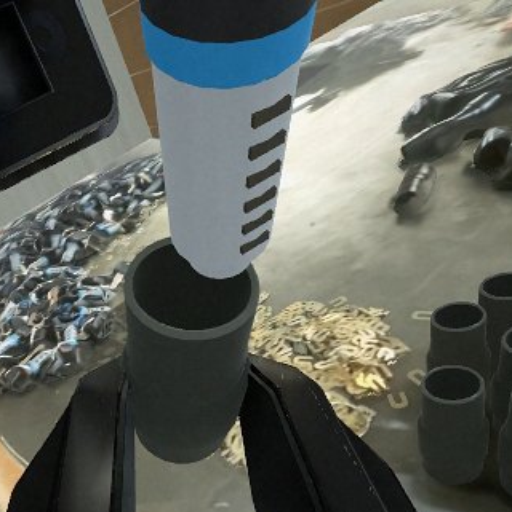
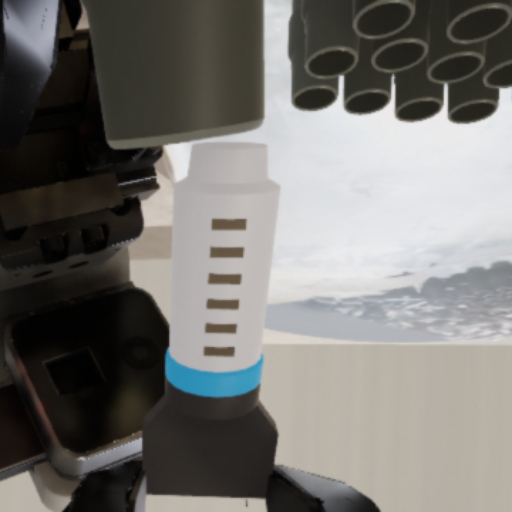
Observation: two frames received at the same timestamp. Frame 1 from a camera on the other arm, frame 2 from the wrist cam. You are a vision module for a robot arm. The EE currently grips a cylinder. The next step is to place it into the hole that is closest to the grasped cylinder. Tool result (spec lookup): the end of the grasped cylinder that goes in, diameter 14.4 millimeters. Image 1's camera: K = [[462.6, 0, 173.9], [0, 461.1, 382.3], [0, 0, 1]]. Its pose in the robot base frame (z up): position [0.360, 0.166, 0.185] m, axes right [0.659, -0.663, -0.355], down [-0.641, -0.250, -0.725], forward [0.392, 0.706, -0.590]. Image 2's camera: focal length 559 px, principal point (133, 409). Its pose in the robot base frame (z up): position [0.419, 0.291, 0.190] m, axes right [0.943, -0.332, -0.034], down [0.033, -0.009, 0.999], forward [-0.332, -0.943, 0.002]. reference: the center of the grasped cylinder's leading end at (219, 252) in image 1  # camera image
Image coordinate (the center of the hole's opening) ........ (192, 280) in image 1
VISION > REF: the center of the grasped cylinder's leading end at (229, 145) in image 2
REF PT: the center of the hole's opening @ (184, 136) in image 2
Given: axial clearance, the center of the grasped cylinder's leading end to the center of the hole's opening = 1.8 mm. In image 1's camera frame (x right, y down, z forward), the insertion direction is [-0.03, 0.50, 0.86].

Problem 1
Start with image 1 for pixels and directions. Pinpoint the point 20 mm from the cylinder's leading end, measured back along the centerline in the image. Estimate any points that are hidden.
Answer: (223, 134)

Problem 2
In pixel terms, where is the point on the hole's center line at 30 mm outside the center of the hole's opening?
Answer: (210, 63)

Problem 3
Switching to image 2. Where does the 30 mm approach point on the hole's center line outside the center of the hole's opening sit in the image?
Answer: (202, 343)

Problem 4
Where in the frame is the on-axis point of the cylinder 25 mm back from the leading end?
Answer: (216, 322)

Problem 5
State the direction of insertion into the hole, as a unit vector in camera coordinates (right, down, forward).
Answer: [-0.14, -0.87, -0.48]

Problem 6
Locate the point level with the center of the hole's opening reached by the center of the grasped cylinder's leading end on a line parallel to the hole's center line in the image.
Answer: (228, 130)

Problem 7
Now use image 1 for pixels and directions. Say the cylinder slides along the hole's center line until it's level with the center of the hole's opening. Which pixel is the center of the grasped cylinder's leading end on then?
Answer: (218, 260)

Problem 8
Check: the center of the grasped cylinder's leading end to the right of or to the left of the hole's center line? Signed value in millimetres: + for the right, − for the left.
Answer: 3.7

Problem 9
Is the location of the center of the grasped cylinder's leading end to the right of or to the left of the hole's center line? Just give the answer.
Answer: Right

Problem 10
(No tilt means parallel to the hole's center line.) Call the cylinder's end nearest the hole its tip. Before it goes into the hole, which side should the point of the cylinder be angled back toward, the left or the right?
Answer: It should be angled back toward the left.

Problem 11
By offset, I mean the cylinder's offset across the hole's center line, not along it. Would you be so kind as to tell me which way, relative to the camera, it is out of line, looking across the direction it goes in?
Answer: Away from the camera

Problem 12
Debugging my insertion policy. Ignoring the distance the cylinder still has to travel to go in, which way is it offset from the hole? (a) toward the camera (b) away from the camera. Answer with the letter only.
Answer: b

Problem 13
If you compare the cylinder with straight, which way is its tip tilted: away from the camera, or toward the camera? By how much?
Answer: Away from the camera, 6 degrees

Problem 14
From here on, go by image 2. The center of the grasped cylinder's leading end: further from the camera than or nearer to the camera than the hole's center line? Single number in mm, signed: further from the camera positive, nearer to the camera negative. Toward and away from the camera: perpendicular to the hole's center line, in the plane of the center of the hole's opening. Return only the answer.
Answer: -0.8
